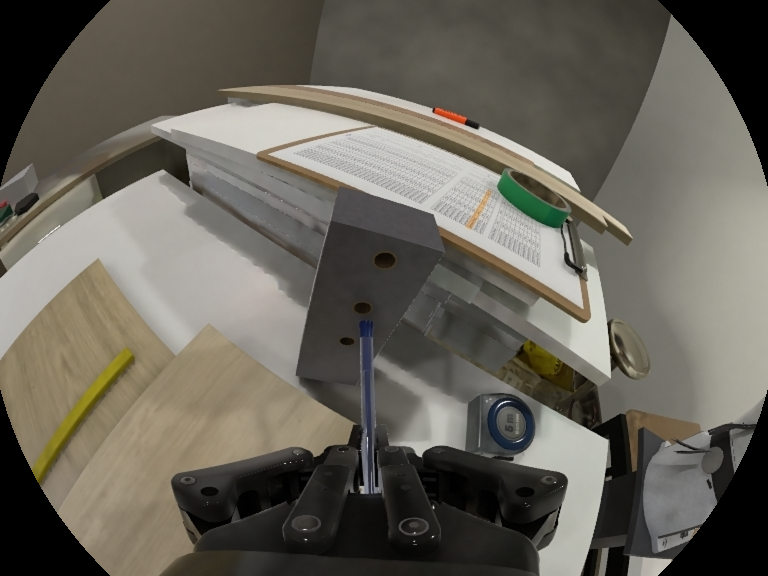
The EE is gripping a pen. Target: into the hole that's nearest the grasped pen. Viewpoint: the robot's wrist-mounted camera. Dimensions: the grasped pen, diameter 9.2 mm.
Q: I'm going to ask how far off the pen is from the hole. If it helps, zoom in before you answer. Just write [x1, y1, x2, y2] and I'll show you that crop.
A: [310, 270, 410, 370]
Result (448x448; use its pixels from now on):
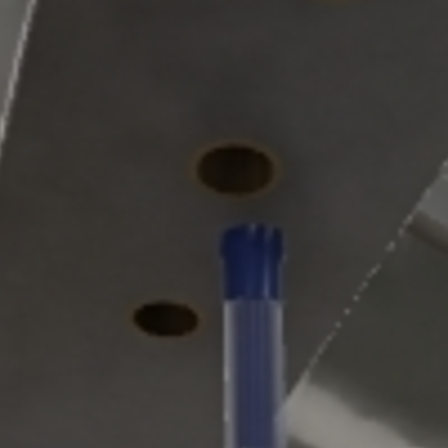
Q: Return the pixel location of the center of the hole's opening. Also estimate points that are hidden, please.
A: (235, 170)
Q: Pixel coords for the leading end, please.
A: (251, 236)
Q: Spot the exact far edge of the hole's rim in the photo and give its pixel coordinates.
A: (235, 195)
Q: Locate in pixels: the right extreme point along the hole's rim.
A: (275, 171)
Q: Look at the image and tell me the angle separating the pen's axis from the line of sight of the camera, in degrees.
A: 69.2
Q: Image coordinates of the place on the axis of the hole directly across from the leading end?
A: (234, 203)
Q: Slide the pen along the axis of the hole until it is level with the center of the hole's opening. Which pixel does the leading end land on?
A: (252, 203)
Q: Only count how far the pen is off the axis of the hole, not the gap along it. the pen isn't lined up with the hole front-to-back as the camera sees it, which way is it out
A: back, away from the camera
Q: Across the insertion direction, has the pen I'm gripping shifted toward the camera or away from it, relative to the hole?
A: It has shifted away from the camera.
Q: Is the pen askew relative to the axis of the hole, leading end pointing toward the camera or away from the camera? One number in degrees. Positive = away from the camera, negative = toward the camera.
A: -15.5
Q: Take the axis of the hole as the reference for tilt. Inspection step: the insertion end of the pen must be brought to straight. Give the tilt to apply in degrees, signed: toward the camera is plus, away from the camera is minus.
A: -15.5°
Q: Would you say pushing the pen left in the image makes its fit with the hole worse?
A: No
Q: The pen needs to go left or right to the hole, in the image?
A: Left
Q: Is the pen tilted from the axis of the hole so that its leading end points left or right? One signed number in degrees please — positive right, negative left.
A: -1.9
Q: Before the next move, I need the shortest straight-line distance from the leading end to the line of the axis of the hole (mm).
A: 7.6
